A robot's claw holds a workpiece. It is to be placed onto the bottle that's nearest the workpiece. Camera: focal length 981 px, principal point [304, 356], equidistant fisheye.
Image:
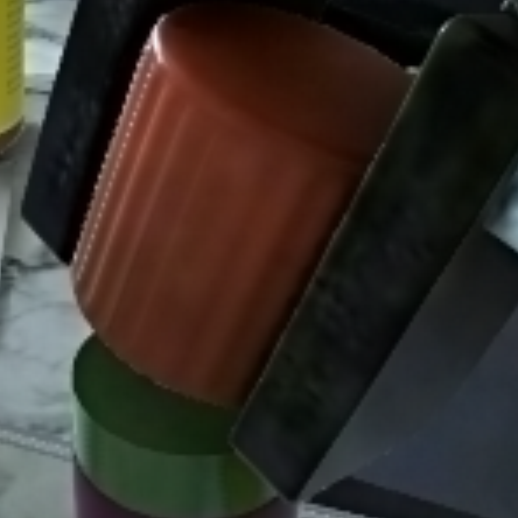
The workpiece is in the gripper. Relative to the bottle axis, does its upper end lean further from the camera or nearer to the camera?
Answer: Nearer

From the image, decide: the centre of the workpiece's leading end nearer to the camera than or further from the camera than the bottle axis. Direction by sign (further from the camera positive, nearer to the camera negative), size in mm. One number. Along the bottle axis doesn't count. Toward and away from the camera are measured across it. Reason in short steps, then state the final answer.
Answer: Leading end at [213, 304], bottle at [192, 371]
Gap along the axis ≈ 6.4 mm
Pushed straight on, it lands at [208, 365]
Its miss has a component of 6.6 px further from the camera
Scale that way ≈ 7.43 px/mm
Offset = 6.6 / 7.43 = 0.9 mm
Final answer: 0.9

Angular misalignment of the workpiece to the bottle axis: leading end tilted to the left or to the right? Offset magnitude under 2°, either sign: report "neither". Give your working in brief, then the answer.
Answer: Leading end at [213, 304]
20 mm back along its center line: [308, 95]
If it were straight, that would be at [230, 74]
The difference has a component of 78.4 px to the right
At about 14.16 px/mm, that's 78.4 / 14.16 = 5.5 mm
Its upper end leans asin(5.5 / 20) = 16° that way, so its leading end points to the left
Final answer: Left

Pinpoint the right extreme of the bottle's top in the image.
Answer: [314, 378]

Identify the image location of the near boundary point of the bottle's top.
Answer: [187, 456]

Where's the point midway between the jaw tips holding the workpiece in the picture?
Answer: [230, 320]

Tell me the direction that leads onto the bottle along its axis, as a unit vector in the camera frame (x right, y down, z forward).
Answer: [-0.11, 0.78, 0.61]
